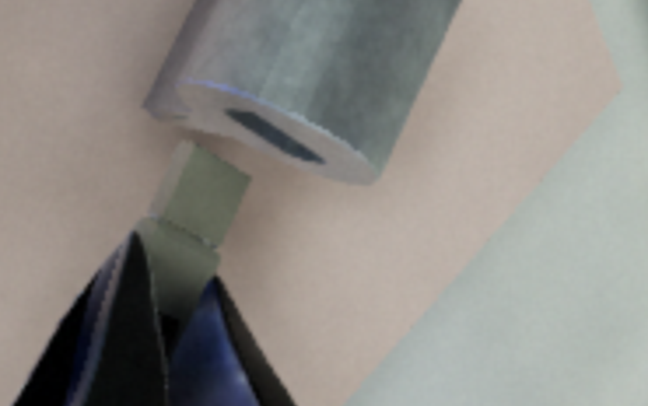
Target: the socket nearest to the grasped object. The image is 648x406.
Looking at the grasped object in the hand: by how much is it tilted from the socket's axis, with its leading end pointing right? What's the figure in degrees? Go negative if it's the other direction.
-1

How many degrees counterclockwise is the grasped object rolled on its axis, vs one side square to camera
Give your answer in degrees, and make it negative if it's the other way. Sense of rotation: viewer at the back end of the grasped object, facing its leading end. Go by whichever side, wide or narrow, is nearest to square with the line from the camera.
-33

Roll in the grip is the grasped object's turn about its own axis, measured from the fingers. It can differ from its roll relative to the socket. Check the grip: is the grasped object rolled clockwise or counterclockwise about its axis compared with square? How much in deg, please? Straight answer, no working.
Clockwise, 7 degrees

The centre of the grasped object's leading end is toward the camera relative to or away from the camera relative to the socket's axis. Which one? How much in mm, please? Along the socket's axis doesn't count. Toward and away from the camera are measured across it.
Hard to tell from this view: somewhere between 9 mm toward and 3 mm away. A closer look or another angle would help.

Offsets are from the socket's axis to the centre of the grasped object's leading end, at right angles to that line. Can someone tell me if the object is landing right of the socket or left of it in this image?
It's landing left of it.

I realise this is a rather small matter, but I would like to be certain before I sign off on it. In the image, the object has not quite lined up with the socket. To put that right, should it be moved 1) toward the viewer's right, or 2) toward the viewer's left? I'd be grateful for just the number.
1
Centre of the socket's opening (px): (274, 136)
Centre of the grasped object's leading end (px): (216, 158)
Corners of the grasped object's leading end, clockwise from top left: (179, 139), (195, 142), (253, 177), (236, 173)
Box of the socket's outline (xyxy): [223, 108, 326, 163]
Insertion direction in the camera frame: [0.43, -0.89, 0.13]
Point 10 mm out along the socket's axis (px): (246, 195)
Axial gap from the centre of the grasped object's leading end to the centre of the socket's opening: 7 mm
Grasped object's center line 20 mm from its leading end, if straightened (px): (158, 279)
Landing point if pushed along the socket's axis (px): (236, 118)
